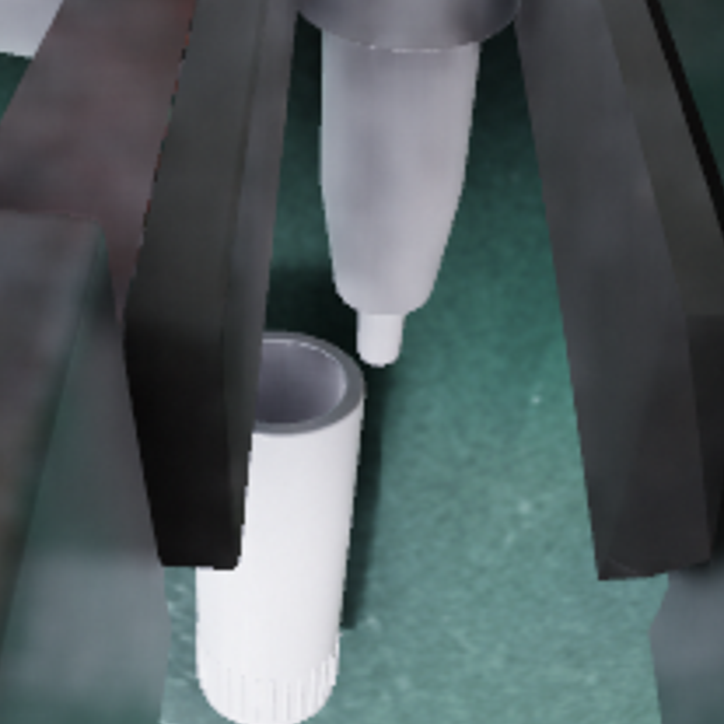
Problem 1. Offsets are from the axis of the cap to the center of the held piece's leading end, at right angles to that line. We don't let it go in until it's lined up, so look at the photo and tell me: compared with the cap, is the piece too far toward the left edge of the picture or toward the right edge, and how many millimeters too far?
Toward the right edge, 8.0 mm
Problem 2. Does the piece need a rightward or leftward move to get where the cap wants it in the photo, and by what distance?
Leftward, 8.0 mm
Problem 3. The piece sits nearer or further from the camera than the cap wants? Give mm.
Nearer, 4.3 mm.
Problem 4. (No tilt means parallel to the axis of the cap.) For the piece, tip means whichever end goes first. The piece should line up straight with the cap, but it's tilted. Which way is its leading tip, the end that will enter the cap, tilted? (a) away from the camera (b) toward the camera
a
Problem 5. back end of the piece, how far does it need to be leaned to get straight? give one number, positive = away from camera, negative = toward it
+7°
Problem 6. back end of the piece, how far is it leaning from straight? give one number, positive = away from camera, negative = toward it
-7°
